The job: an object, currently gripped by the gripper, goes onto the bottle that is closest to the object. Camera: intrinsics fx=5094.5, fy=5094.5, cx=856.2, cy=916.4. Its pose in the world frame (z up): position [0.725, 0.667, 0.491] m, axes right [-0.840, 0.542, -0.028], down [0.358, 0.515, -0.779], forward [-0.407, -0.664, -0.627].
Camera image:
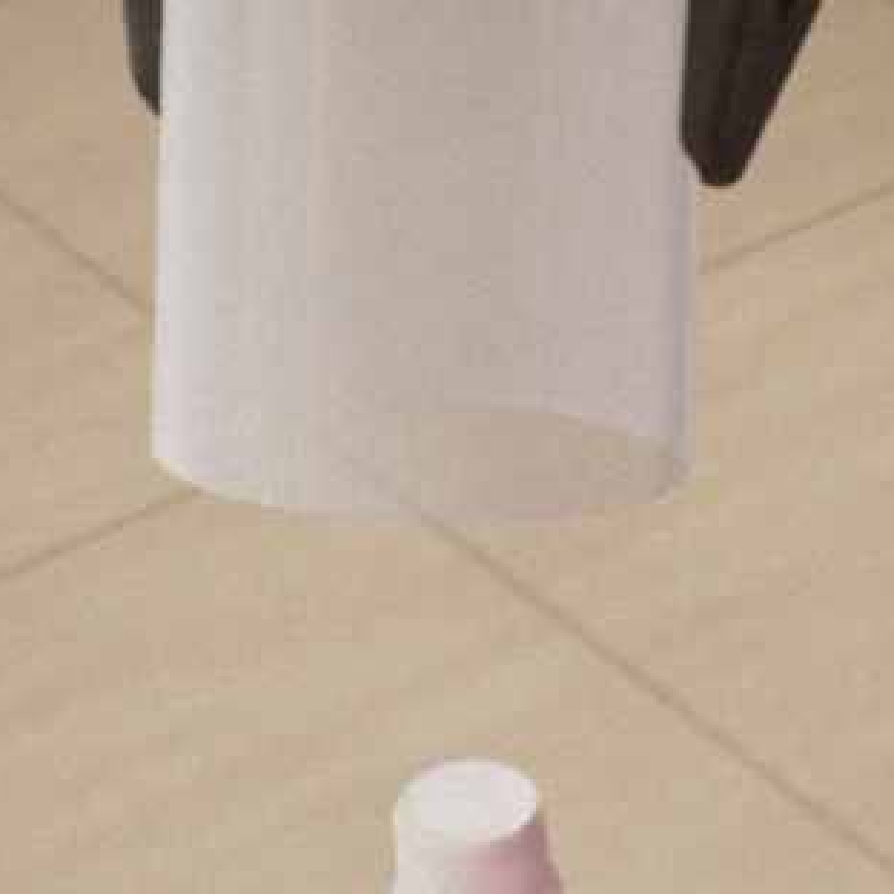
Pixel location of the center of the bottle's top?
(468, 802)
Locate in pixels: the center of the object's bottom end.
(423, 459)
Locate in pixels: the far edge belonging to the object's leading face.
(406, 400)
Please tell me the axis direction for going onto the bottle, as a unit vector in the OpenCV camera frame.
[0.03, 0.78, 0.63]
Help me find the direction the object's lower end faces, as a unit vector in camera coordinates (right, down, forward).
[-0.05, 0.95, 0.31]
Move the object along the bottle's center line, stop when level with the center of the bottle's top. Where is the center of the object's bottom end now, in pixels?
(455, 782)
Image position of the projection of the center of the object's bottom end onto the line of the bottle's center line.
(437, 478)
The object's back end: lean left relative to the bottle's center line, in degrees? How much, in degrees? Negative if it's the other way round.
-7
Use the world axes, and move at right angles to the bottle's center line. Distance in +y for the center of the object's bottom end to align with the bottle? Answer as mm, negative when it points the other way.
4
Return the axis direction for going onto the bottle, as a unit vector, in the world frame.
[0.00, 0.00, -1.00]
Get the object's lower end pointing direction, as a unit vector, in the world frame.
[0.26, 0.26, -0.93]
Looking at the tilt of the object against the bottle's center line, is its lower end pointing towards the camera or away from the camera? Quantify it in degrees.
Towards, 20 deg
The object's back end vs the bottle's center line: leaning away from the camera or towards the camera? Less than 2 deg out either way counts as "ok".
Away
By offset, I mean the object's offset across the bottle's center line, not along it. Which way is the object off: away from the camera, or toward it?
away
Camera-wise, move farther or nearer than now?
Nearer
